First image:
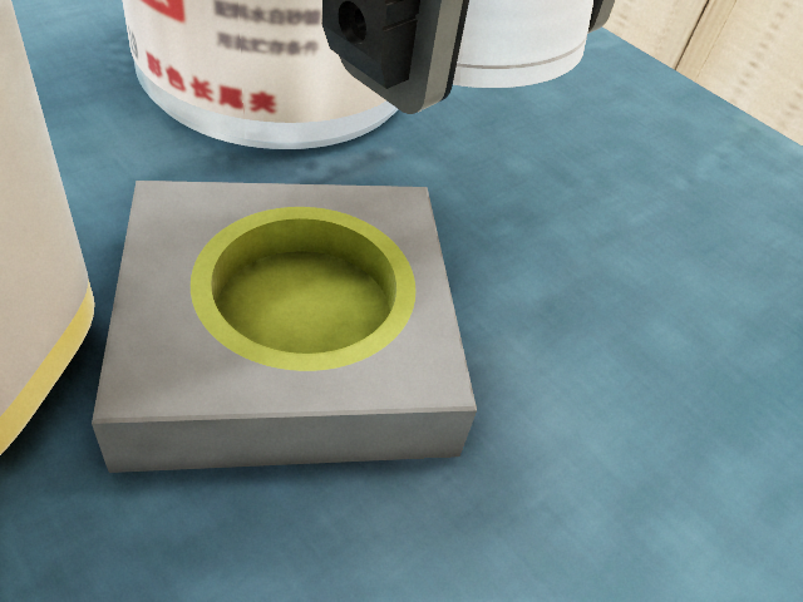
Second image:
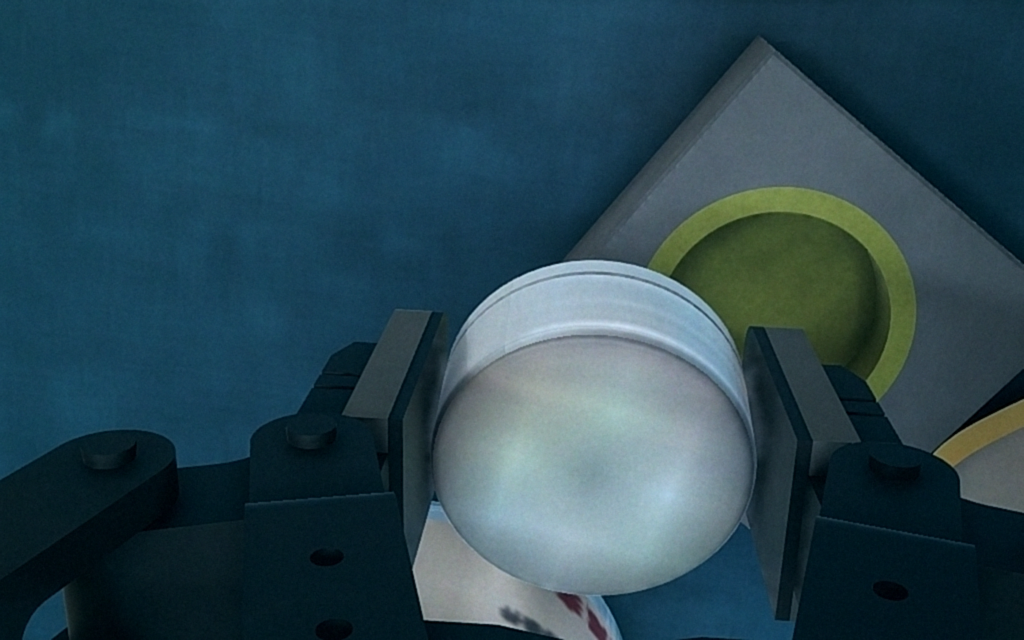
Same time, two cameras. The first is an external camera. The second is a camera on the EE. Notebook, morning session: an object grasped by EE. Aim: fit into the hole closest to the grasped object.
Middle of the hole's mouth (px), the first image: (305, 280)
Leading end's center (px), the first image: (475, 39)
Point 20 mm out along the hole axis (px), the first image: (308, 214)
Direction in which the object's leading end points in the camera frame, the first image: [-0.03, 0.74, 0.68]
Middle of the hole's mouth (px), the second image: (773, 322)
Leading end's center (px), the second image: (593, 393)
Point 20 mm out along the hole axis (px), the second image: (790, 365)
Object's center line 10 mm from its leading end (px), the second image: (592, 435)
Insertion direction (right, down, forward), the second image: [0.07, -0.36, 0.93]
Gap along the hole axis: 53.6 mm
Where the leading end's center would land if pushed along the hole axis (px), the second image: (595, 270)
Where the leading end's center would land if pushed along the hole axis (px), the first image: (431, 241)
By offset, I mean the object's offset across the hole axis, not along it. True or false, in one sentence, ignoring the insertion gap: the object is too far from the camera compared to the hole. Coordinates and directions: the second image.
False, it is not too far from the camera.
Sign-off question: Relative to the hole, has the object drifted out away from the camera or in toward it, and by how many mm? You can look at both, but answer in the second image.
In toward the camera, 16.7 mm
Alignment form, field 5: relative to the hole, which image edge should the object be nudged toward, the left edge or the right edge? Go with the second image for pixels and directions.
Right edge
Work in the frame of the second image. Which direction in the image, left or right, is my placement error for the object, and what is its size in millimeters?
Left, 29.4 mm
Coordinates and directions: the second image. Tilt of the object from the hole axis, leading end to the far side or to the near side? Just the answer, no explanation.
Near side
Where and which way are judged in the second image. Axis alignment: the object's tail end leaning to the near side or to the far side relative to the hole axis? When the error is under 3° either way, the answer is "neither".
Far side
